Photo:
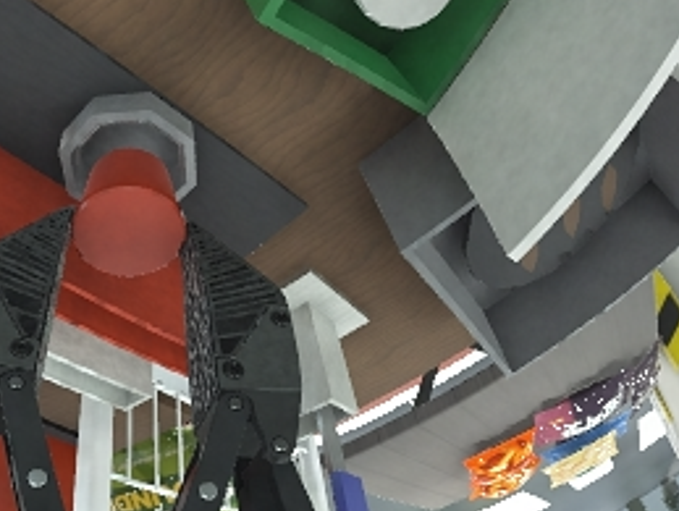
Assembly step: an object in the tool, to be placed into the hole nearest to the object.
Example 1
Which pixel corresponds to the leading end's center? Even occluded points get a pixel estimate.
(129,182)
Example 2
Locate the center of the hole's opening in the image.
(129,169)
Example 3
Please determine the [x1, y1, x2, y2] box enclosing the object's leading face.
[89, 147, 170, 215]
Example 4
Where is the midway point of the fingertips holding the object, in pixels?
(128,218)
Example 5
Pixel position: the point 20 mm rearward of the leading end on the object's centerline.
(129,212)
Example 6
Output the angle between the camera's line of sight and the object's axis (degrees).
32.9 deg
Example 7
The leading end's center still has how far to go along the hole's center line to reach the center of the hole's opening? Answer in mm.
6.5 mm
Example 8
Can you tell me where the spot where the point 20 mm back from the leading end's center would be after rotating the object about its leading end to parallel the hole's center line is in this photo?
(128,216)
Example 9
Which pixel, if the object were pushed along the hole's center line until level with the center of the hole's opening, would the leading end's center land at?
(129,172)
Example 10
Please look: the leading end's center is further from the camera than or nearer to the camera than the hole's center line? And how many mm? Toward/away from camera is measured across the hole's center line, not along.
Further, 1.8 mm
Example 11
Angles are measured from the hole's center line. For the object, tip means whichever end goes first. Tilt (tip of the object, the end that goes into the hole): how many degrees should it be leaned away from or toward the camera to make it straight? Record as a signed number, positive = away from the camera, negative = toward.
-5.4°
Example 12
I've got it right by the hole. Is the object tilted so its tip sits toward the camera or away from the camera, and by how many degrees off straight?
Tip away from the camera, 5.4°
